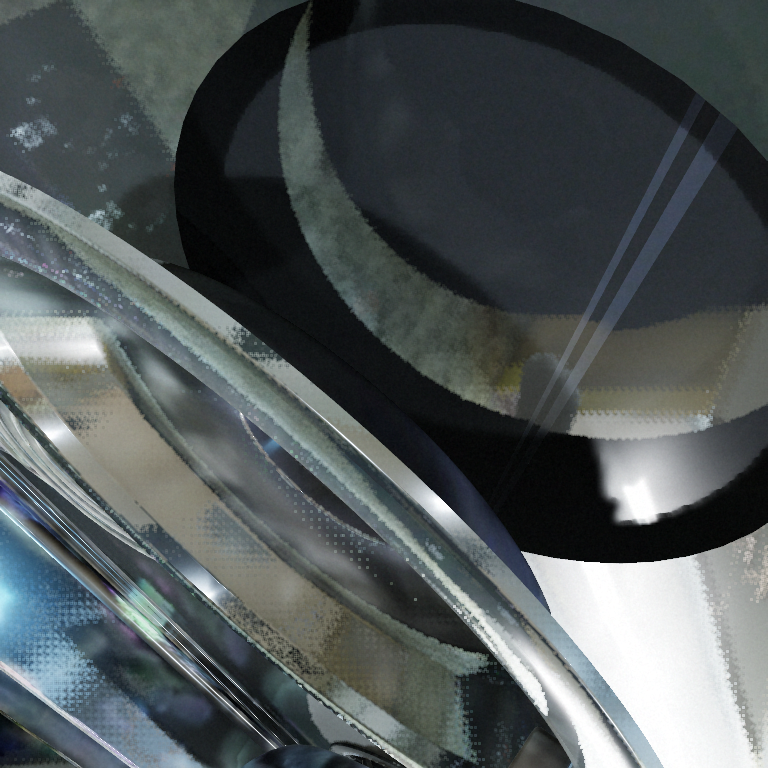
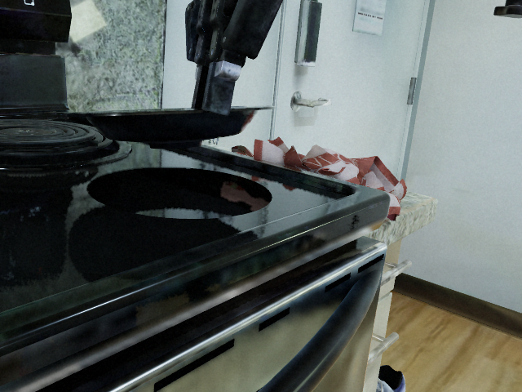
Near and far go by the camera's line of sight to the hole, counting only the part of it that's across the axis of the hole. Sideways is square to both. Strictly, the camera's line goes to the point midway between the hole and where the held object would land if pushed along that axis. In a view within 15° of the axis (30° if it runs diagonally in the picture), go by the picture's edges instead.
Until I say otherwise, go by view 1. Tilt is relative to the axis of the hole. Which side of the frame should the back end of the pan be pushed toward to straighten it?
Right
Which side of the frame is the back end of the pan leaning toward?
Left
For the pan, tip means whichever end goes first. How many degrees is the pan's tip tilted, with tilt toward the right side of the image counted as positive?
6°
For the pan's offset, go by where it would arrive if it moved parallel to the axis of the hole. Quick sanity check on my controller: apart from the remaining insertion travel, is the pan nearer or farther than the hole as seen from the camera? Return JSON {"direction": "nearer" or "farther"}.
{"direction": "farther"}
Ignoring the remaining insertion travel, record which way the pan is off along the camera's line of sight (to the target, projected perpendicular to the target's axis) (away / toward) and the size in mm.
Away, 8 mm
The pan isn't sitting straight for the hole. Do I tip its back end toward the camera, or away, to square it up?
Toward
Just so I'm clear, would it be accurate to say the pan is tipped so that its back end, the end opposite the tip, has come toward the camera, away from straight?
No
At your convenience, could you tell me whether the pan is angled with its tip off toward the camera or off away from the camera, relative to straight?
Toward
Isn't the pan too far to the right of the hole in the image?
No
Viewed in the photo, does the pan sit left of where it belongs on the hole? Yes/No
Yes
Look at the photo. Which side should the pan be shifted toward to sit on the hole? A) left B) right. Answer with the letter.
B
